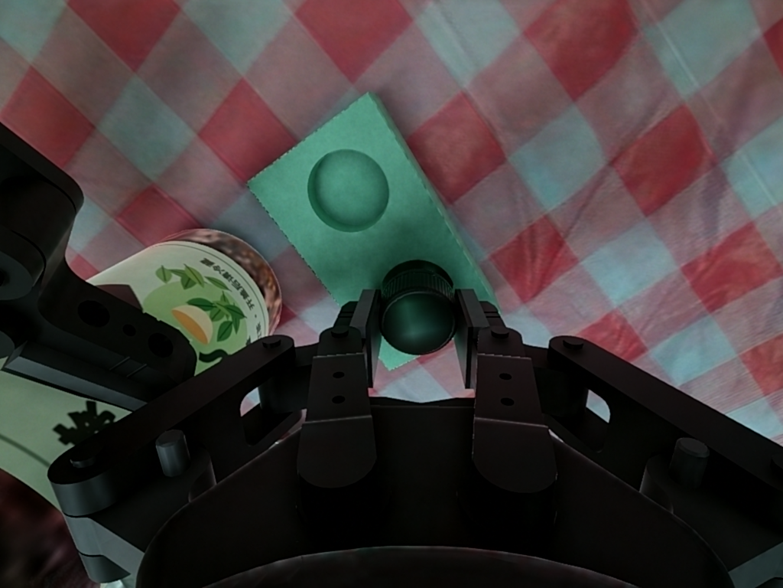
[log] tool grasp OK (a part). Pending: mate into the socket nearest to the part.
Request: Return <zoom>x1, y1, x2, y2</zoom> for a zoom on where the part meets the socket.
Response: <zoom>360, 250, 500, 390</zoom>
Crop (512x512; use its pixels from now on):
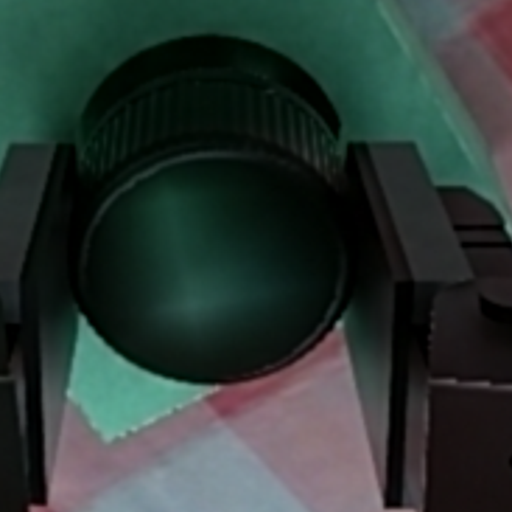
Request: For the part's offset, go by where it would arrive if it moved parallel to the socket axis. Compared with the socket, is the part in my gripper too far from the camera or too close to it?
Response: It's too far from the camera.
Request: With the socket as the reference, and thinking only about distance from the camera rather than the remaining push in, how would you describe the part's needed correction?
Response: Closer to the camera
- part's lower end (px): (210, 191)
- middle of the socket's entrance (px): (208, 163)
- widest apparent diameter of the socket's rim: 273 px
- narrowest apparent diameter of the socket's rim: 246 px
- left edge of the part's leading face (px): (76, 188)
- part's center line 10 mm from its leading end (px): (211, 235)
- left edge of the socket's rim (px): (73, 158)
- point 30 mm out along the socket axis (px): (204, 302)
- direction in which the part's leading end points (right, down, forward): [0.05, -0.45, 0.89]
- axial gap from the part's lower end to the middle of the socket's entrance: 4 mm
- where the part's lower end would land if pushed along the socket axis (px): (211, 176)
